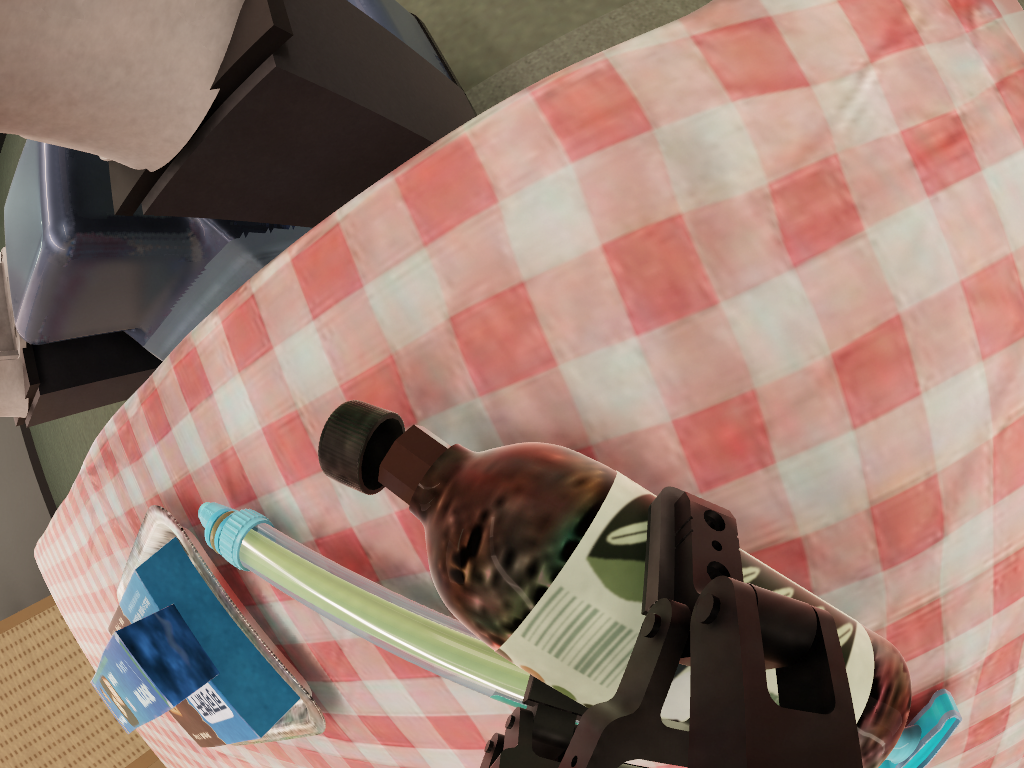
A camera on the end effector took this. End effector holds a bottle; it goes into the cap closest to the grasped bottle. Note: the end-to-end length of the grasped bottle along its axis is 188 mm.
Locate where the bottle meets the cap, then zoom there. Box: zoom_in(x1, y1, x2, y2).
zoom_in(300, 320, 670, 690)
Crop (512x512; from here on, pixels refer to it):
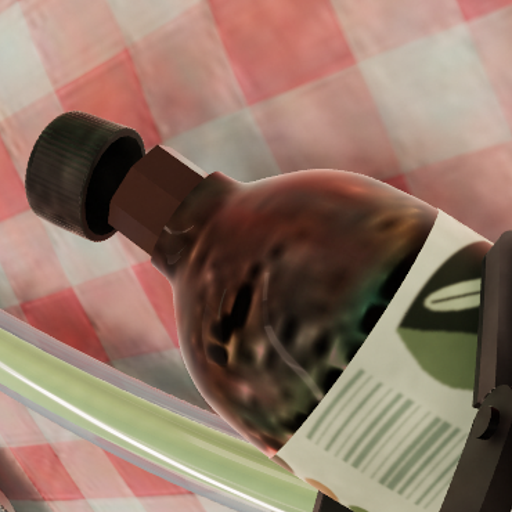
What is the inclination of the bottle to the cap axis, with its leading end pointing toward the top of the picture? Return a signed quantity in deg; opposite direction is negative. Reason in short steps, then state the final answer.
Leading end at [139, 184]
50 mm back along its center line: [318, 310]
If it were straight, that would be at [344, 253]
The difference has a component of 62.7 px toward the bottom of the picture
At about 4.61 px/mm, that's 62.7 / 4.61 = 13.6 mm
Its tail end leans asin(13.6 / 50) = 16° that way, so its leading end points toward the top of the picture
=> 16
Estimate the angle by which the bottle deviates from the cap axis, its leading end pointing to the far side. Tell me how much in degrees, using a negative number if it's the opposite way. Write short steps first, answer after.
If it were straight, the bottle would be seen about 64° from end-on
It's seen about 71° from end-on
Its tail end leans 71 - 64 = 7° to the far side, so its leading end points to the near side
=> -7
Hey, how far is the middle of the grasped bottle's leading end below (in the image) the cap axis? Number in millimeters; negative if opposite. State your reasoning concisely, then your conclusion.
Leading end at [139, 184], cap at [115, 186]
Gap along the axis ≈ 5.7 mm
Pushed straight in, it lands at [119, 177]
Its miss has a component of 10.0 px toward the top of the picture
Scale that way ≈ 4.21 px/mm
Offset = 10.0 / 4.21 = 2.4 mm
=> -2.4
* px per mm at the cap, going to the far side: 2.0
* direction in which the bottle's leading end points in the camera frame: [-0.82, -0.52, 0.22]
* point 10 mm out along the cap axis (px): [151, 199]
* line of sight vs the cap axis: 62°
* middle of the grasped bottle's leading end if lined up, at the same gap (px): [135, 193]
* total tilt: 17°
